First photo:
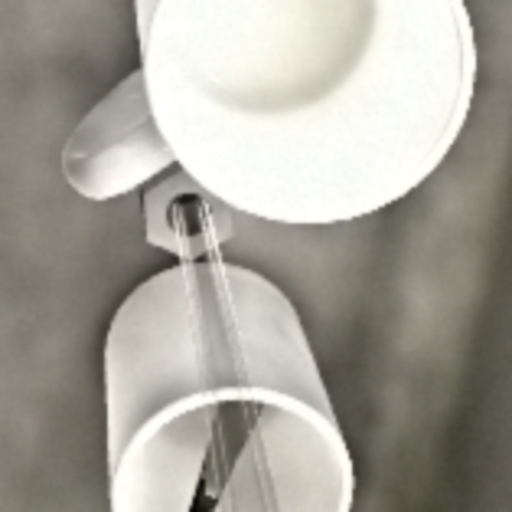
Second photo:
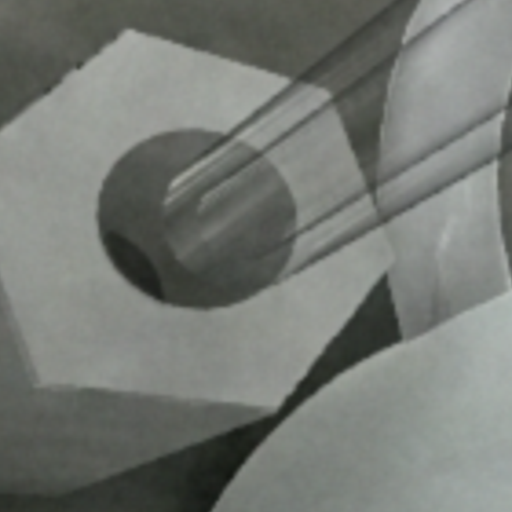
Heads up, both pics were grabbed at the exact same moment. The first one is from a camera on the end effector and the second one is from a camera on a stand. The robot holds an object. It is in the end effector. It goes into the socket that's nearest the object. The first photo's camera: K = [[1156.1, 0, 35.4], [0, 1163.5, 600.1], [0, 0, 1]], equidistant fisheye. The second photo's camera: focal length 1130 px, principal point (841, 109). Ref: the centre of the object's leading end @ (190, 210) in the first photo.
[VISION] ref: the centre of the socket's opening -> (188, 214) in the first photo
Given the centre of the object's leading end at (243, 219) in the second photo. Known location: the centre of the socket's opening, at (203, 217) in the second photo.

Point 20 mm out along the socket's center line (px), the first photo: (195, 241)
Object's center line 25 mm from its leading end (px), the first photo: (197, 246)
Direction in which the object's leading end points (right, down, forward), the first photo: [0.04, -0.65, 0.76]
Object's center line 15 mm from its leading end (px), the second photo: (345, 150)
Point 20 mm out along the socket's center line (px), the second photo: (341, 124)
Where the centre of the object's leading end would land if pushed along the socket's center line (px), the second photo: (231, 226)
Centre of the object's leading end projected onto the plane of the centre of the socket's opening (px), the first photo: (189, 208)

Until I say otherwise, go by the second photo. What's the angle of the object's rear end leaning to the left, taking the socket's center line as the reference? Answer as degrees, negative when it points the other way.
1

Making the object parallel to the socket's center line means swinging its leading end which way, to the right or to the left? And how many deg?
1 degree left

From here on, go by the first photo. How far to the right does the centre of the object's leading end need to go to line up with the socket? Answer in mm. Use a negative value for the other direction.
-0.6
